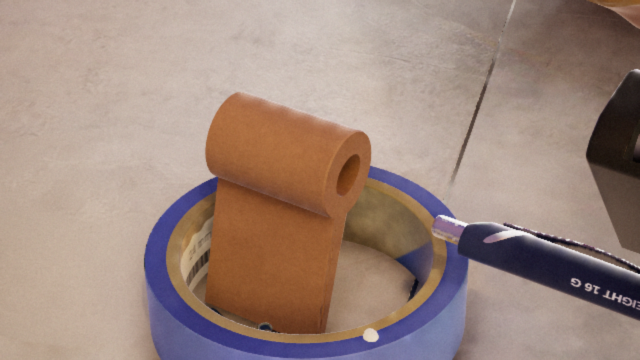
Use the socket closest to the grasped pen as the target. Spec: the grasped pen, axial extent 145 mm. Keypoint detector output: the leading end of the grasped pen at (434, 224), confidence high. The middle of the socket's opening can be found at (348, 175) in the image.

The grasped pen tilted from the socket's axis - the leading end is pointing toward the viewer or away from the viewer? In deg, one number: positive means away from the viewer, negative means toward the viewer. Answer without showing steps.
-1

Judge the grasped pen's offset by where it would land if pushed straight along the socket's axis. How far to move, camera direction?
1 mm toward the camera.

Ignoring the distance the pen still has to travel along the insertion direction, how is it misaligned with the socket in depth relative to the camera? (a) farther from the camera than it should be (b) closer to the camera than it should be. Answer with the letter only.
a

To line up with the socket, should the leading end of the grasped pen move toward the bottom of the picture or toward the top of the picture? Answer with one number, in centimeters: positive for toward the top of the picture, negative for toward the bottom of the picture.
0.5

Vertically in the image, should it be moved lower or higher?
Higher
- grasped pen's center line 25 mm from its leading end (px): (516, 254)
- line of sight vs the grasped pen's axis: 69°
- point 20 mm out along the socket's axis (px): (410, 196)
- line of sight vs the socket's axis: 65°
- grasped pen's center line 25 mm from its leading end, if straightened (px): (516, 253)
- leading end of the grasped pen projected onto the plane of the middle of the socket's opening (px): (344, 192)
